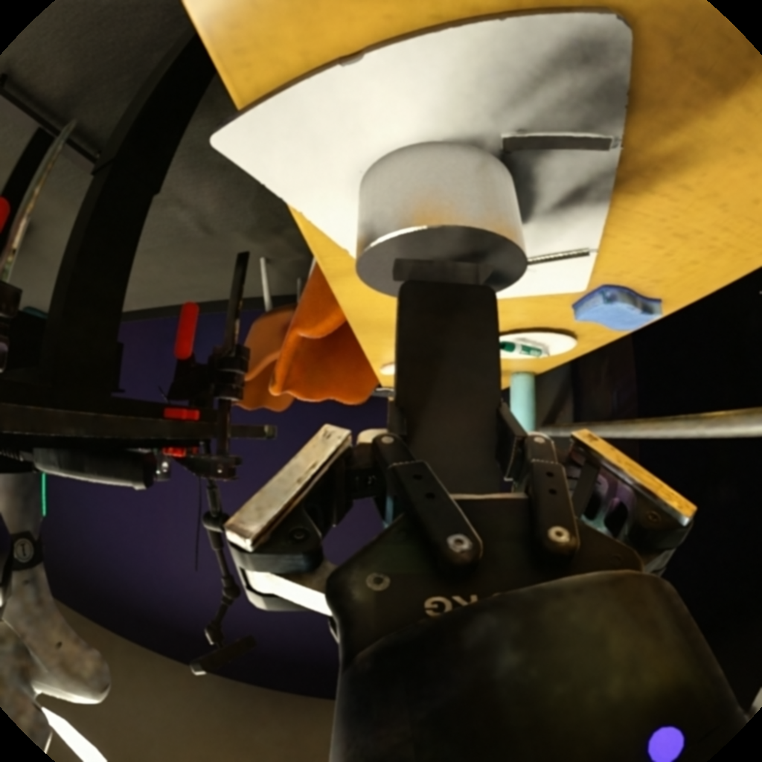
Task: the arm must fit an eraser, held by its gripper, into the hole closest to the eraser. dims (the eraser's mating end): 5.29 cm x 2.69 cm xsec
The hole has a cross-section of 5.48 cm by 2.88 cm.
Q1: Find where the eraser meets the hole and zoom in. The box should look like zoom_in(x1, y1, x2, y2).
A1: zoom_in(270, 190, 620, 540)
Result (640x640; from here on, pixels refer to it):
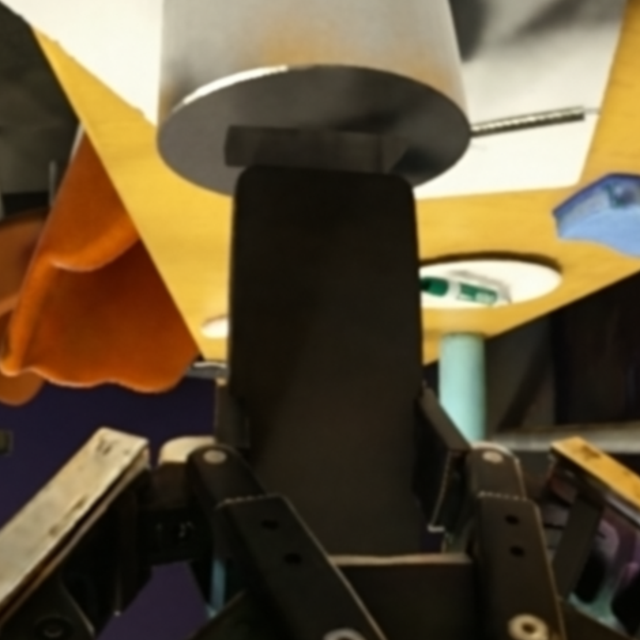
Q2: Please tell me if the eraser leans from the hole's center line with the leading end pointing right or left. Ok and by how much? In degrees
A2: Right, 1°
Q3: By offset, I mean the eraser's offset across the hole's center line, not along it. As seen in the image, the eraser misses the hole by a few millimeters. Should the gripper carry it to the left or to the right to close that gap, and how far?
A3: To the left, 1.0 mm
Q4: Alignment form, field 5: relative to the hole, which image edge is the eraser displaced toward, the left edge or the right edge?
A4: Right edge
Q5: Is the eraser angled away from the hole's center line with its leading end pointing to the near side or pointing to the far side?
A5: Far side
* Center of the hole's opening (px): (314, 151)
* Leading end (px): (319, 185)
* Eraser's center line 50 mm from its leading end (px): (321, 351)
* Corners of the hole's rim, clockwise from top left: (227, 124), (415, 138), (386, 176), (221, 167)
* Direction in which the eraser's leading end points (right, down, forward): [0.04, -0.98, 0.17]
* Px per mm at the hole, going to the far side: 1.4
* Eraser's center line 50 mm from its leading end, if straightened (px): (324, 352)
